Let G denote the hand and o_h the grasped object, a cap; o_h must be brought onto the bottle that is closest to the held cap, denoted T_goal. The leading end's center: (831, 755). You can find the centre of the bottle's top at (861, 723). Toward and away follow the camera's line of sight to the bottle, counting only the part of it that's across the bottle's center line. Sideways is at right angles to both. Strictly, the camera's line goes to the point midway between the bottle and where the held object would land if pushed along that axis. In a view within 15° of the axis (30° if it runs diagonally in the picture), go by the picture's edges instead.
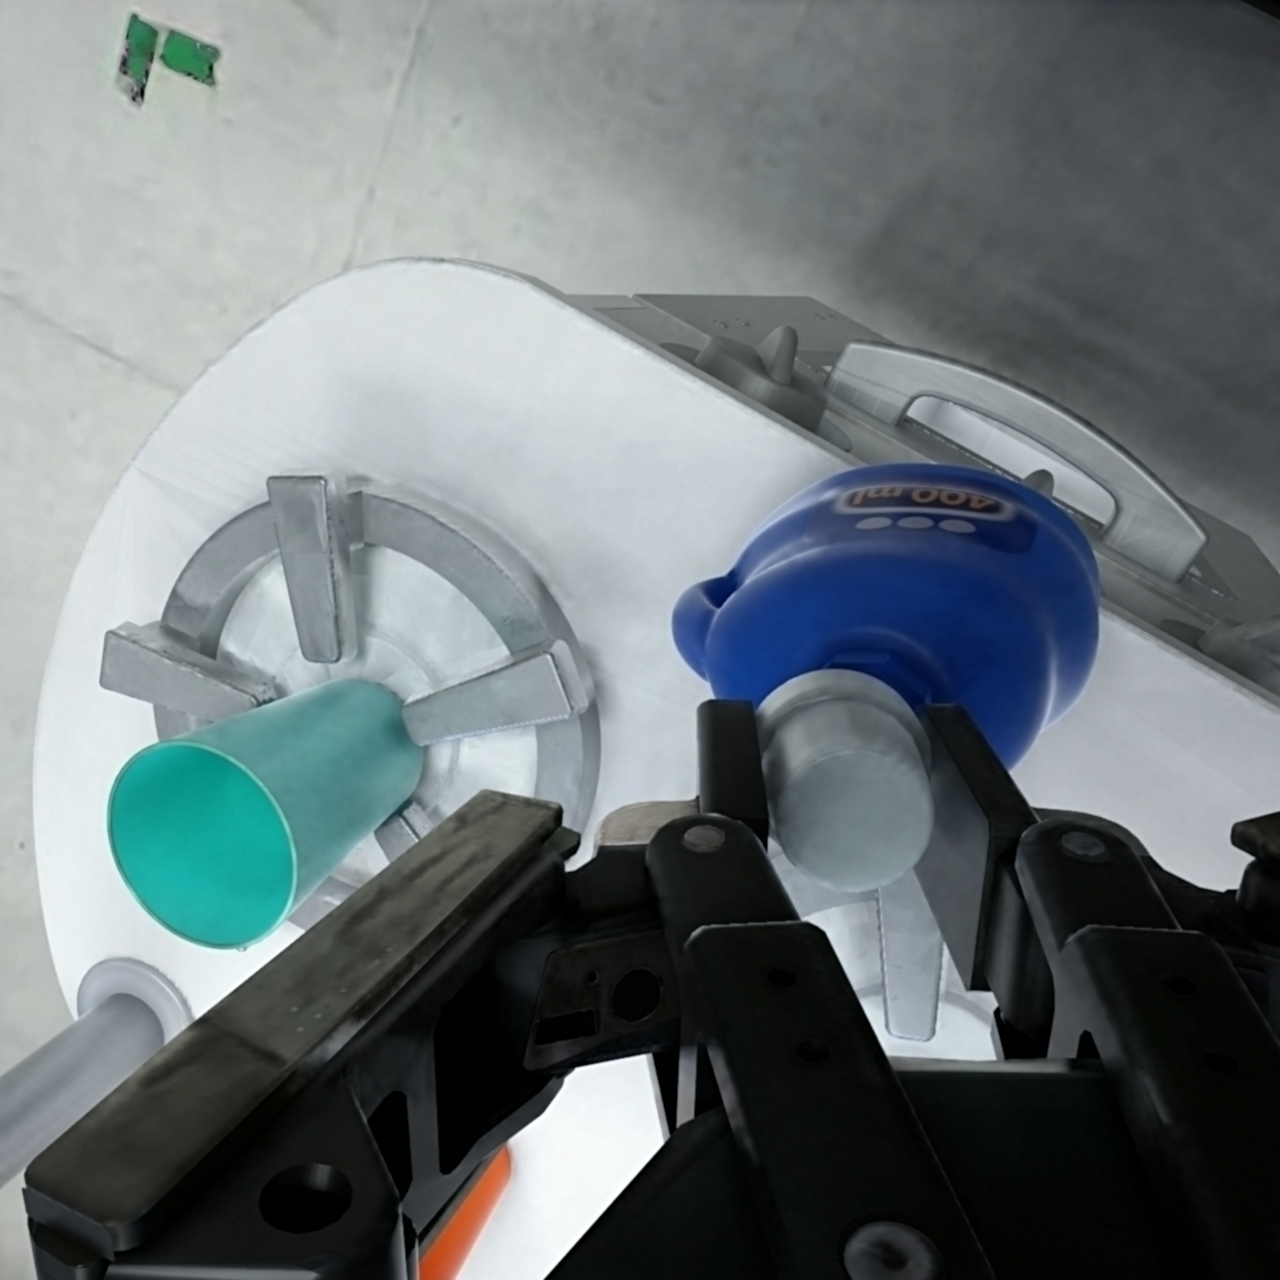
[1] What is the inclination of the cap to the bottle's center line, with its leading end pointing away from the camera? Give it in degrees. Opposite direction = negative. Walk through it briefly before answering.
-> Leading end at (831, 755)
20 mm back along its center line: (850, 809)
If it were straight, that would be at (804, 810)
The difference has a component of 19.2 px closer to the camera
At about 7.45 px/mm, that's 19.2 / 7.45 = 2.6 mm
Its tail end leans asin(2.6 / 20) = 7° that way, so its leading end points farther from the camera
Answer: 7
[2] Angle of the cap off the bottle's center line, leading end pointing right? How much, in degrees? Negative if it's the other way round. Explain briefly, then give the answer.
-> Leading end at (831, 755)
20 mm back along its center line: (850, 809)
If it were straight, that would be at (804, 810)
The difference has a component of 41.2 px right
At about 8.32 px/mm, that's 41.2 / 8.32 = 5.0 mm
Its tail end leans asin(5.0 / 20) = 14° that way, so its leading end points left
Answer: -14
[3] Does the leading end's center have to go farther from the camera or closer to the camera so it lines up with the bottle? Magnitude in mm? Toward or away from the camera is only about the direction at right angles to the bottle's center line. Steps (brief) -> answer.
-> Leading end at (831, 755), bottle at (861, 723)
Gap along the axis ≈ 12.9 mm
Pushed straight on, it lands at (846, 726)
Its miss has a component of 9.0 px farther from the camera
Scale that way ≈ 6.39 px/mm
Offset = 9.0 / 6.39 = 1.4 mm
Answer: 1.4 mm closer
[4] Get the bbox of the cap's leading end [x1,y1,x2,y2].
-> [741, 668, 922, 839]
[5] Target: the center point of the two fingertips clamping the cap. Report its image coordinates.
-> (826, 766)
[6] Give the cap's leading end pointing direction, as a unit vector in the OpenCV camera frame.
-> [0.04, -0.24, 0.97]
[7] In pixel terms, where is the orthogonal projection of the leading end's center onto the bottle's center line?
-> (847, 752)
